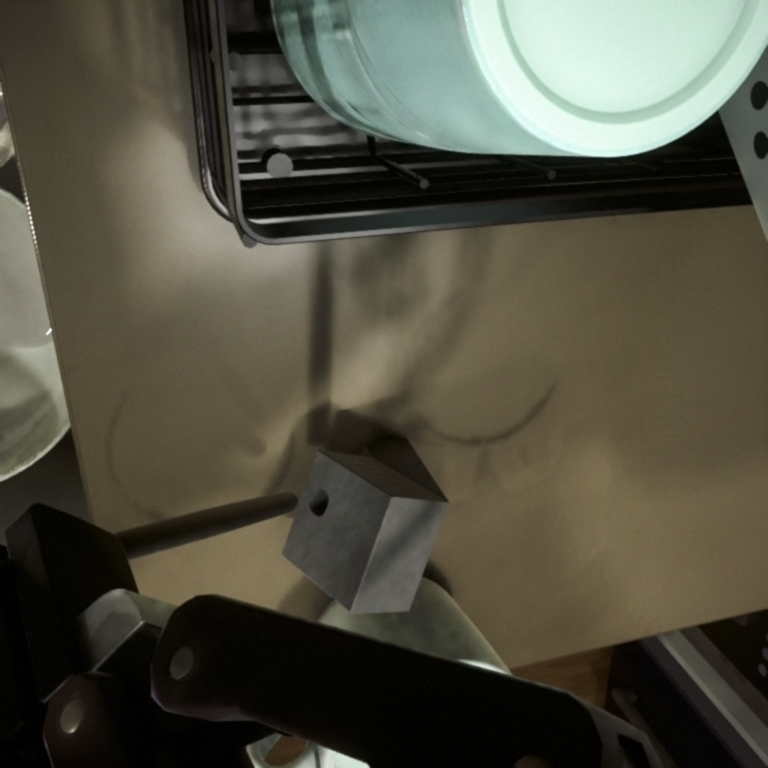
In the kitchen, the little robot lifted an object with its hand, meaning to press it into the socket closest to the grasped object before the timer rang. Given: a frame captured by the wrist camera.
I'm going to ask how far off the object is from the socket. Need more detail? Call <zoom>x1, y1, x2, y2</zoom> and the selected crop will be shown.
<zoom>200, 430, 350, 580</zoom>
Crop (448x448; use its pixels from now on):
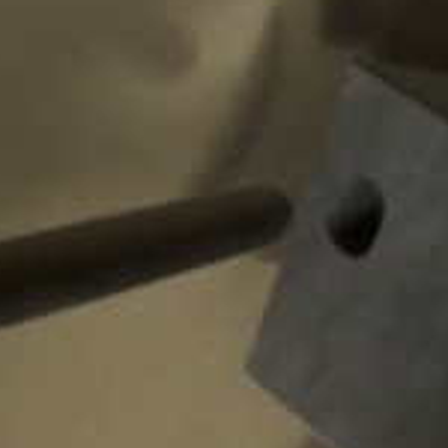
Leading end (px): (264, 213)
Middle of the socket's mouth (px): (355, 215)
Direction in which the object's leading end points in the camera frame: [0.15, 0.08, 0.99]
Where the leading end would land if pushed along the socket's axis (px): (320, 217)
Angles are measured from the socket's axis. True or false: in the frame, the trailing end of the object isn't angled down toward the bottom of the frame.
False
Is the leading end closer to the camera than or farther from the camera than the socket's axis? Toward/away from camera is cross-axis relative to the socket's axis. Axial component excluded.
Farther
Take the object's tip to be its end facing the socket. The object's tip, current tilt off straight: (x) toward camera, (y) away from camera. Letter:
y
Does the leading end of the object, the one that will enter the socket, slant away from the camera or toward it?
away
